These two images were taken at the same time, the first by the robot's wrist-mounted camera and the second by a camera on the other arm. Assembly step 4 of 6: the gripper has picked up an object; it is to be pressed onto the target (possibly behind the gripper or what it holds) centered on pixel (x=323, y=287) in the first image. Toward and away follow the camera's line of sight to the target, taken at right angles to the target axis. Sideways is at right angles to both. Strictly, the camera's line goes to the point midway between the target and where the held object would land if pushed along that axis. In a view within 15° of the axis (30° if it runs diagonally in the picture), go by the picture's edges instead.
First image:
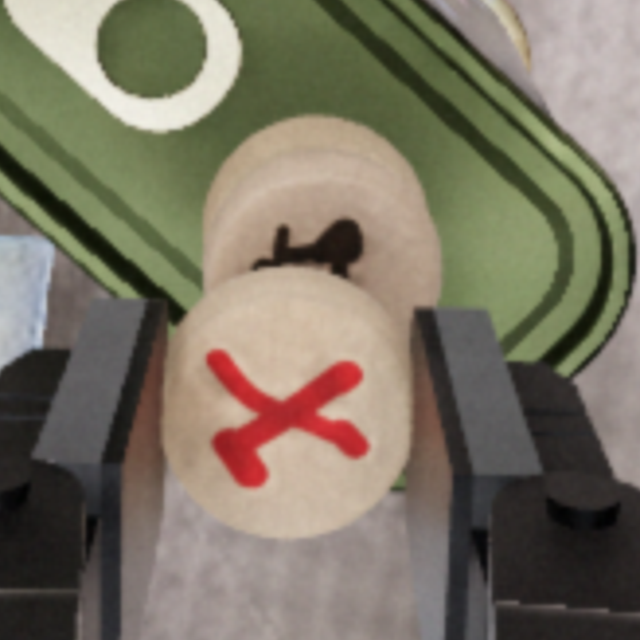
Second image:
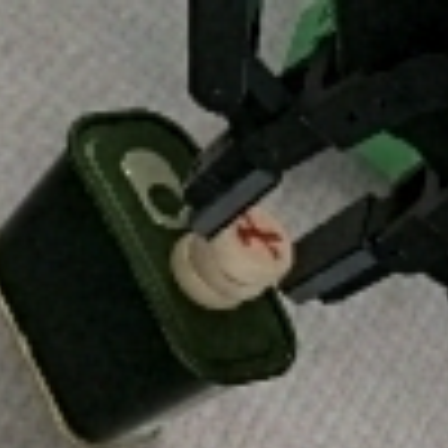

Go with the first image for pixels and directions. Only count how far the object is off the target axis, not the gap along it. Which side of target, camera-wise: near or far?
Far.
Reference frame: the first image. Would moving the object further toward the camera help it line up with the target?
Yes
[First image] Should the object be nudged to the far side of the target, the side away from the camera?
No
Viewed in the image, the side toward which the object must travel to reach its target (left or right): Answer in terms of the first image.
Right
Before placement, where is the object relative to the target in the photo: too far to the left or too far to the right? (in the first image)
It's too far to the left.
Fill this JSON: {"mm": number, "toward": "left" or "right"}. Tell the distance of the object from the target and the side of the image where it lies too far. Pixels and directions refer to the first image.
{"mm": 4, "toward": "left"}
